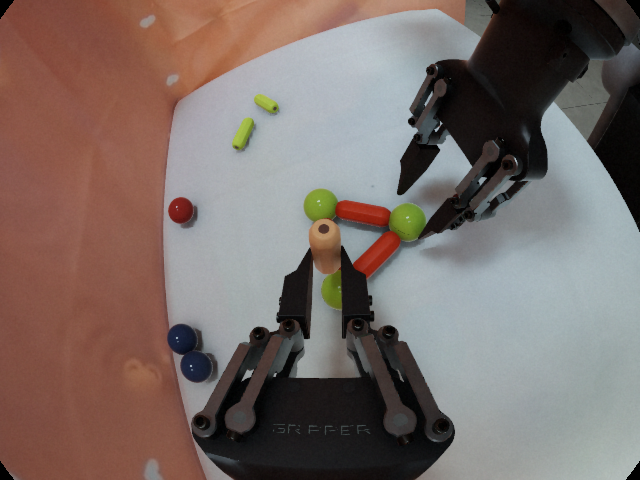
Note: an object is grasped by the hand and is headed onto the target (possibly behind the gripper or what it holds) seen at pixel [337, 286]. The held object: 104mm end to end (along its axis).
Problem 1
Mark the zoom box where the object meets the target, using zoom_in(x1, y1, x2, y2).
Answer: zoom_in(280, 220, 380, 320)
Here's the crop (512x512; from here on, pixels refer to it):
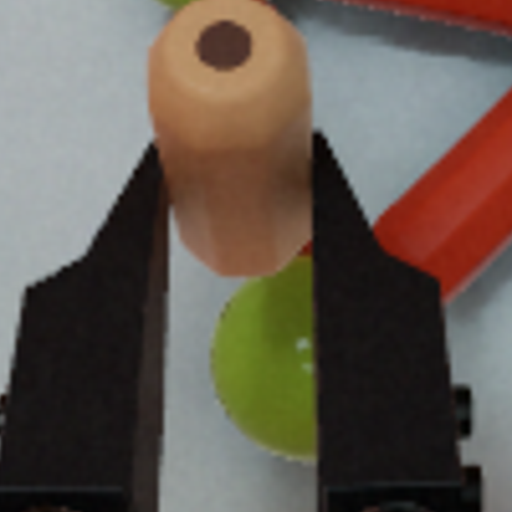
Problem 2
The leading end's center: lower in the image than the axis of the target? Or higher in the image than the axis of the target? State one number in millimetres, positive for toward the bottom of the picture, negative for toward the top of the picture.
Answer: -6.2
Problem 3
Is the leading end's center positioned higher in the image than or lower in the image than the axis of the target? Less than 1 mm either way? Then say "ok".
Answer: higher
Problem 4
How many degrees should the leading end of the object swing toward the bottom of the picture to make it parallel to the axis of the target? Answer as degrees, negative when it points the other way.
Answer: -8
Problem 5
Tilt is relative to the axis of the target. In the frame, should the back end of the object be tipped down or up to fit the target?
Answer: down
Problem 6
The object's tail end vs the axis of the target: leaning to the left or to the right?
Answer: right
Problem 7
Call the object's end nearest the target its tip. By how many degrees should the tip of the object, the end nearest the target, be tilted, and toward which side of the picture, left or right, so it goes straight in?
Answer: 10° to the right
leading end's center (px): [254, 298]
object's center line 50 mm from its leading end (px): [237, 158]
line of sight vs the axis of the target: 15°
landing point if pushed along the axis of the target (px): [259, 302]
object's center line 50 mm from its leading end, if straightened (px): [163, 213]
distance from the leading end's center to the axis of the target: 8.2 mm
